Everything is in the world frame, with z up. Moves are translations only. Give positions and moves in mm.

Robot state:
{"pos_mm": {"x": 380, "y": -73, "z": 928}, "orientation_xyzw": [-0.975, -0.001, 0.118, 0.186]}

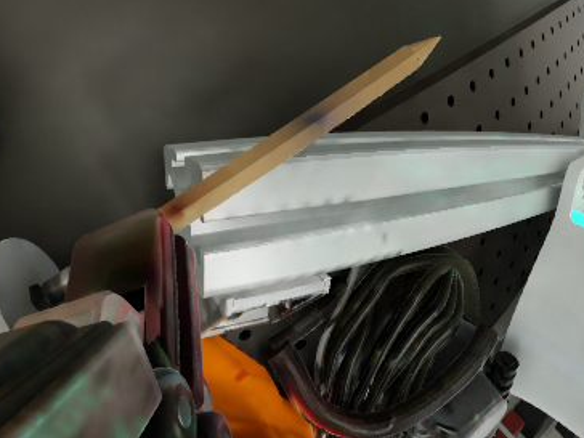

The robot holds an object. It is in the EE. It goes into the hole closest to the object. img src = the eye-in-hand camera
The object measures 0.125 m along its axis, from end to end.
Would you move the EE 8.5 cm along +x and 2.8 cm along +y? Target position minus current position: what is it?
{"x": 85, "y": 28, "z": 0}

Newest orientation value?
[-0.975, -0.001, 0.118, 0.186]
